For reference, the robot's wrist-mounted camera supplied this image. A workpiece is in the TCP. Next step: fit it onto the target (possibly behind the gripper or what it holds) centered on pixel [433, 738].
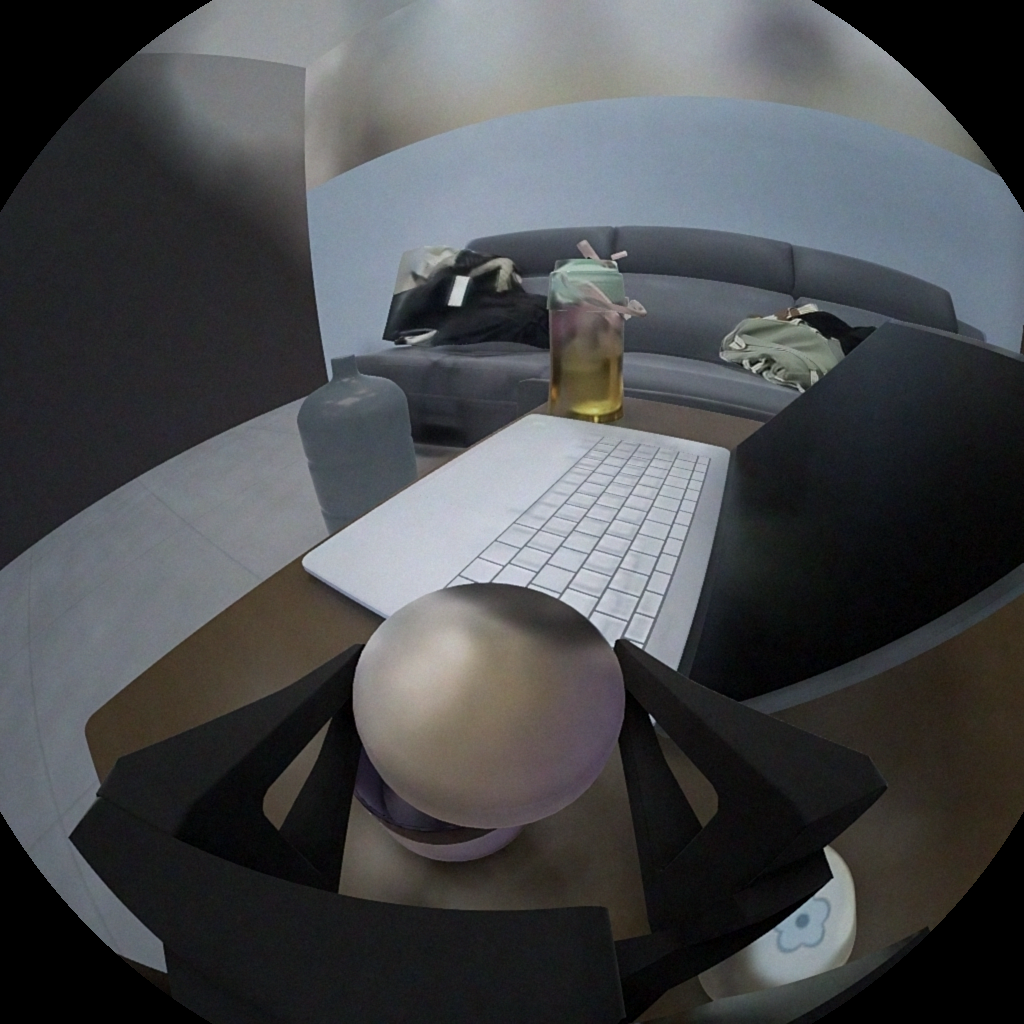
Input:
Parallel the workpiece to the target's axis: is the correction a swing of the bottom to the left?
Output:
No
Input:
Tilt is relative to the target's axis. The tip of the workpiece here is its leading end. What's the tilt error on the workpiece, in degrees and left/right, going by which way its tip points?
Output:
4° left
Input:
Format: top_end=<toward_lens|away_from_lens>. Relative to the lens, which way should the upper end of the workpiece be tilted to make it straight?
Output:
top_end=away_from_lens
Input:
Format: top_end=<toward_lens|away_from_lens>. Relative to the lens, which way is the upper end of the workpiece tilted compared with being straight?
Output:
top_end=toward_lens
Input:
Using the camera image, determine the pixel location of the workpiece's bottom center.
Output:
(488,705)
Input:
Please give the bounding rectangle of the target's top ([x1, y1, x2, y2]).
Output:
[339, 663, 533, 831]
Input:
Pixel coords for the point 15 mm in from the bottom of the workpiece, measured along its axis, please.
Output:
(488,677)
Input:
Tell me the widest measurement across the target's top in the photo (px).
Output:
195 px
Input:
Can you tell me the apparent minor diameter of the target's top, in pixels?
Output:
167 px
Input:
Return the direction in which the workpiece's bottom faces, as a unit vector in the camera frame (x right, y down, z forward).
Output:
[-0.04, 0.82, 0.57]
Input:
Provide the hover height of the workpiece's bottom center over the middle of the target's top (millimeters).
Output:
19.2 mm
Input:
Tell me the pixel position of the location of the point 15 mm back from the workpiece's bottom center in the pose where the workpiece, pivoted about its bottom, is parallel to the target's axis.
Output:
(483,674)
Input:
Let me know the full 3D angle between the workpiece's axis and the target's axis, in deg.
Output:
6°
